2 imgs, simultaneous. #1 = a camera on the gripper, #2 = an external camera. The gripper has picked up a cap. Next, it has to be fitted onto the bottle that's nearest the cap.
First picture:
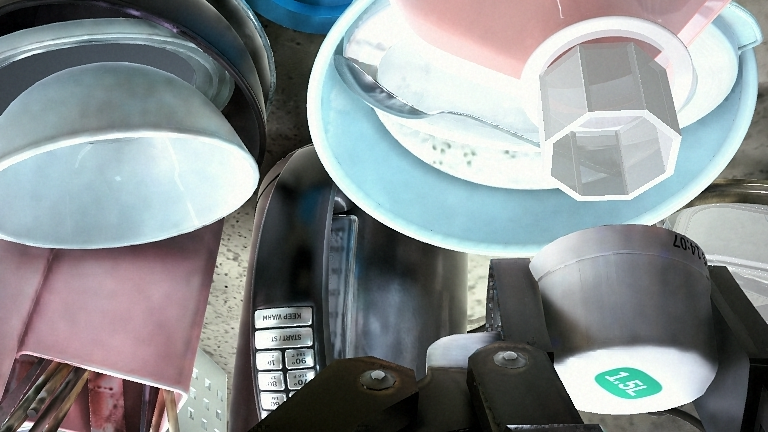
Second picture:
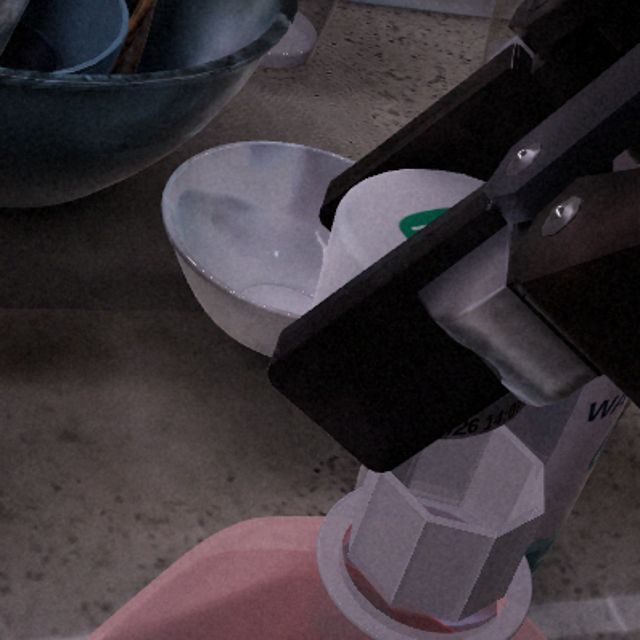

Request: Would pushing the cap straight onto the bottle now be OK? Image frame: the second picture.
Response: Not yet. Tilt the cap's rear end 6° to the right, pivoting on its leading end. Move the cap 0.0113 m to the right and 0.0026 m away from the viewer. Then push it straight on.
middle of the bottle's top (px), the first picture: (610, 158)
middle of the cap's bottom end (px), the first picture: (615, 269)
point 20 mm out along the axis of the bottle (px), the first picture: (624, 244)
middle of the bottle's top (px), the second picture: (464, 467)
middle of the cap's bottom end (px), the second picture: (420, 360)
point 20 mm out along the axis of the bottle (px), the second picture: (509, 364)
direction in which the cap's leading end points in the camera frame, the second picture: [-0.23, 0.83, 0.52]
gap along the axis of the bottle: 0.0168 m
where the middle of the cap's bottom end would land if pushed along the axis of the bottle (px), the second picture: (385, 448)
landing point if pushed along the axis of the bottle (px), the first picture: (604, 199)
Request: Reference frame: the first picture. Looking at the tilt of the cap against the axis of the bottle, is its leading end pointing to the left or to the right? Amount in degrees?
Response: 2° right
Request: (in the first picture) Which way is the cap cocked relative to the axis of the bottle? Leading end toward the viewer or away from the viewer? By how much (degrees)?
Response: 6° toward
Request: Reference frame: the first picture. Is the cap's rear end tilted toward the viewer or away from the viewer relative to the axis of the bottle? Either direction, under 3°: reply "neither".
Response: away
